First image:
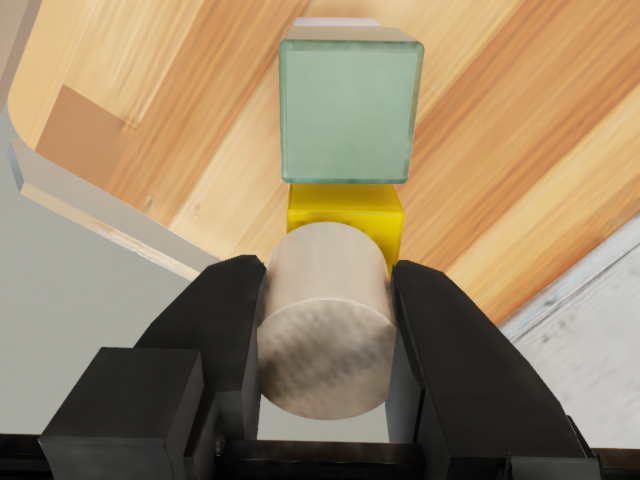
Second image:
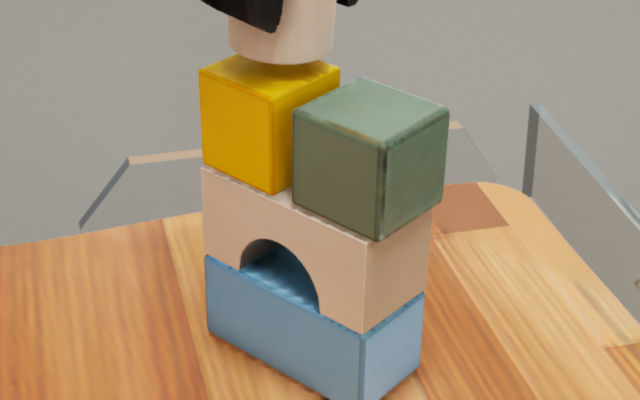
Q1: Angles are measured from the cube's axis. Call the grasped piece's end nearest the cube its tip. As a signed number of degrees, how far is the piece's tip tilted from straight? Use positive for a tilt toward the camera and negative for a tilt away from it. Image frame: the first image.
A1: -4°
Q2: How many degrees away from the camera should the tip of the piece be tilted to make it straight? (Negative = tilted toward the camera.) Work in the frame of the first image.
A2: -4°
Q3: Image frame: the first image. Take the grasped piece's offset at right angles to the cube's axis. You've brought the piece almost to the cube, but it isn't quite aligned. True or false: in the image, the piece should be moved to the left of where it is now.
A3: False
